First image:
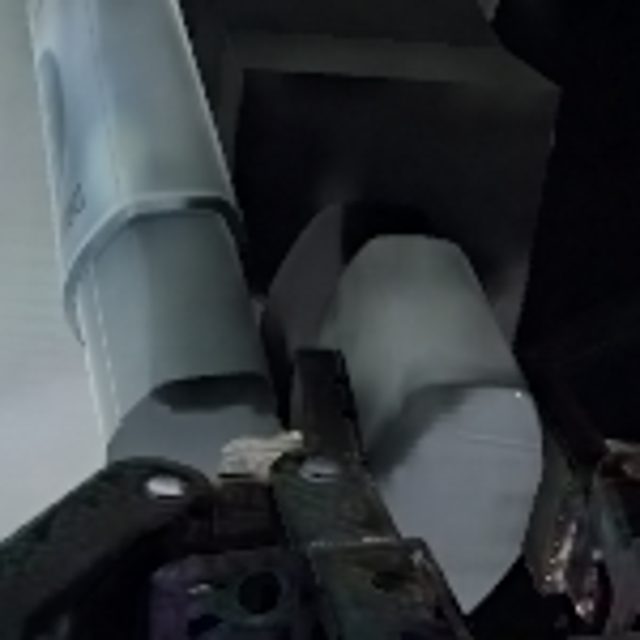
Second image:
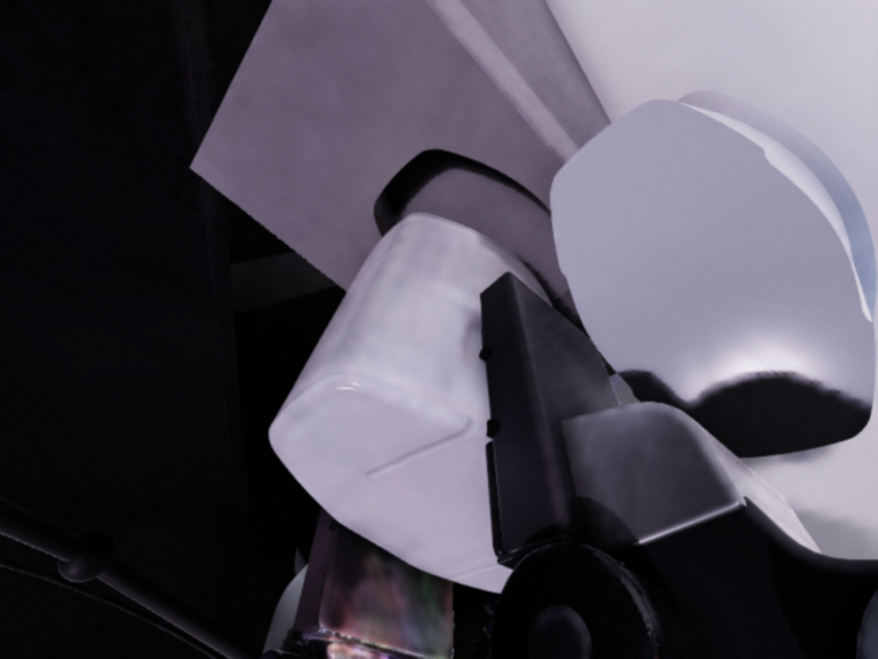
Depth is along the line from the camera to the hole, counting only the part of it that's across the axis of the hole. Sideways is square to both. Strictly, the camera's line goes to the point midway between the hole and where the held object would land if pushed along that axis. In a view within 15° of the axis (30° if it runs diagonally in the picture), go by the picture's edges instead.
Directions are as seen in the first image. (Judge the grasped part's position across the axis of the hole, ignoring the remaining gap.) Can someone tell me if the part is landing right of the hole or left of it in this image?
It's landing right of it.

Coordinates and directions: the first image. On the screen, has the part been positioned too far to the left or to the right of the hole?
It has been positioned too far to the right.

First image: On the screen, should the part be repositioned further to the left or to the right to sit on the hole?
It should be repositioned further to the left.

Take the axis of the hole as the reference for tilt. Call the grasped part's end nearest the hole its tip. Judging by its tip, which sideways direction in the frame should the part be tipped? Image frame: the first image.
Left

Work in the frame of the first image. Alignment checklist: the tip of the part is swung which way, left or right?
right

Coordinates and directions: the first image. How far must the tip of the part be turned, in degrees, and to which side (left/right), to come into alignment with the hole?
4 degrees, left
